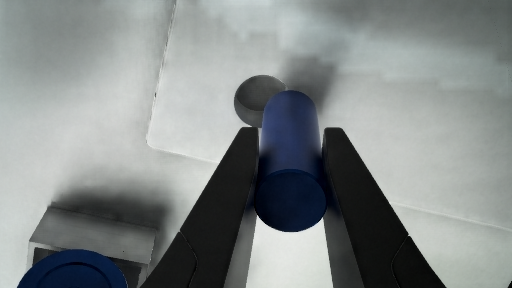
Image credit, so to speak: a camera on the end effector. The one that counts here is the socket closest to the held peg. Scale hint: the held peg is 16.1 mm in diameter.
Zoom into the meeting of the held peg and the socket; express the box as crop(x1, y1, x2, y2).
crop(200, 40, 400, 240)
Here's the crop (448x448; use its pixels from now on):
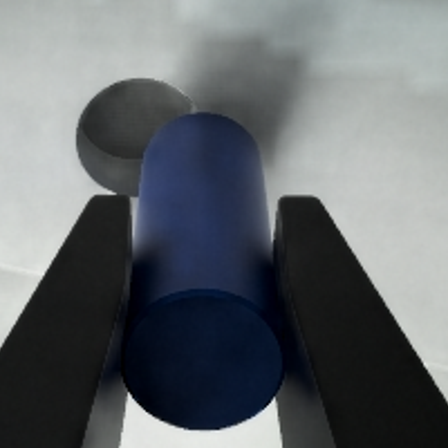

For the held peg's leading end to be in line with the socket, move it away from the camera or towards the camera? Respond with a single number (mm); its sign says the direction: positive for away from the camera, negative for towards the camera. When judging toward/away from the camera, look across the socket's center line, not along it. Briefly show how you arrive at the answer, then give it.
Leading end at x=202, y=168, socket at x=139, y=139
Gap along the axis ≈ 1.9 mm
Pushed straight in, it lands at x=200, y=162
Its miss has a component of 36.9 px away from the camera
Scale that way ≈ 6.89 px/mm
Offset = 36.9 / 6.89 = 5.4 mm
Answer: -5.4

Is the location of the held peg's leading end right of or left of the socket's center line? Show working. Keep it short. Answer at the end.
Leading end at x=202, y=168, socket at x=139, y=139
Gap along the axis ≈ 1.9 mm
Pushed straight in, it lands at x=200, y=162
Its miss has a component of 54.0 px right
Scale that way ≈ 7.44 px/mm
Offset = 54.0 / 7.44 = 7.3 mm
Answer: Right

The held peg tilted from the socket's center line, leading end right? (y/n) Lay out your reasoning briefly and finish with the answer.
Leading end at x=202, y=168
30 mm back along its center line: x=202, y=272
If it were straight, that would be at x=232, y=271
The difference has a component of 29.0 px left
At about 9.06 px/mm, that's 29.0 / 9.06 = 3.2 mm
Its rear end leans asin(3.2 / 30) = 6° that way, so its leading end points right
Answer: Yes
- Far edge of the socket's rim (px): x=153, y=195
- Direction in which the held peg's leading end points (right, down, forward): [0.06, -0.44, 0.90]
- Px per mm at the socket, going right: 7.5
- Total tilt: 6°
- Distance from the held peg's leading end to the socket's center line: 9.0 mm
